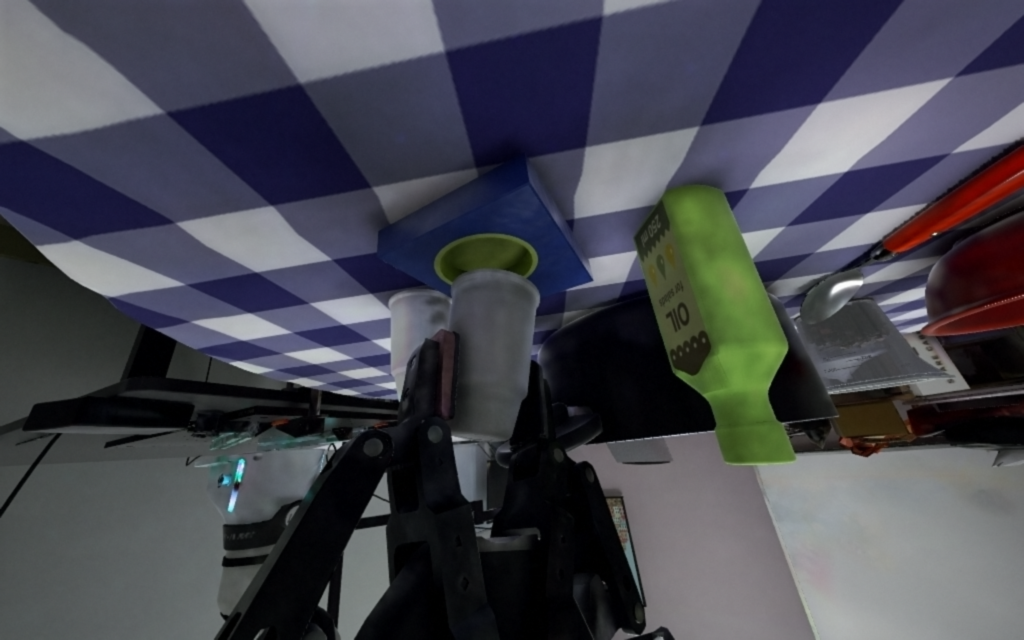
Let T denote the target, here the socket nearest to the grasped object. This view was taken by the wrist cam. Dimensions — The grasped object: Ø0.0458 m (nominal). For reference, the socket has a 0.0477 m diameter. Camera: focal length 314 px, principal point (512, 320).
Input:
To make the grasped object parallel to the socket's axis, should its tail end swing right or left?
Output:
Right
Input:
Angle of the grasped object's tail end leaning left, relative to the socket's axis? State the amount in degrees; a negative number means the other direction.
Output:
+11
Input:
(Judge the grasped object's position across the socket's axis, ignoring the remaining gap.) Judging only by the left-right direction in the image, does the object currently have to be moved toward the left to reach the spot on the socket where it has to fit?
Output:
Yes
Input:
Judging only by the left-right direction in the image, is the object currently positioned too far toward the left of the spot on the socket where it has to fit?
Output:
No
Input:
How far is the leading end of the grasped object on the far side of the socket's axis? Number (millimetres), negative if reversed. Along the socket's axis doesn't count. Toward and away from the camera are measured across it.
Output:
+5.5
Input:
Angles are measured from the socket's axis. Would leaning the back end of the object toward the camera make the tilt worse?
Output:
Yes
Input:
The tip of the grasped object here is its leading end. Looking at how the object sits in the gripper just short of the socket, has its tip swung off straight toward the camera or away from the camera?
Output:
Its tip has swung 5° away from the camera.
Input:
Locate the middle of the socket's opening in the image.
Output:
(486, 266)
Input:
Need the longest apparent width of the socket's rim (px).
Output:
93 px
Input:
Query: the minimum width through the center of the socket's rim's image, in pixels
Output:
51 px
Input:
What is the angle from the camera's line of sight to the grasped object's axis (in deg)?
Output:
58°
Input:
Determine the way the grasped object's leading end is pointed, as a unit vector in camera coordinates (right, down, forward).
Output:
[0.09, -0.88, 0.46]
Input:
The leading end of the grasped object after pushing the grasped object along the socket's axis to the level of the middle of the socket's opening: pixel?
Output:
(493, 271)
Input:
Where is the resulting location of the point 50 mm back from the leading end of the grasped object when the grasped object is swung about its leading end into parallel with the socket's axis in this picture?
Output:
(505, 392)
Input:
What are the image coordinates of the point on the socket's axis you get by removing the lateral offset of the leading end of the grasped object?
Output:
(489, 290)
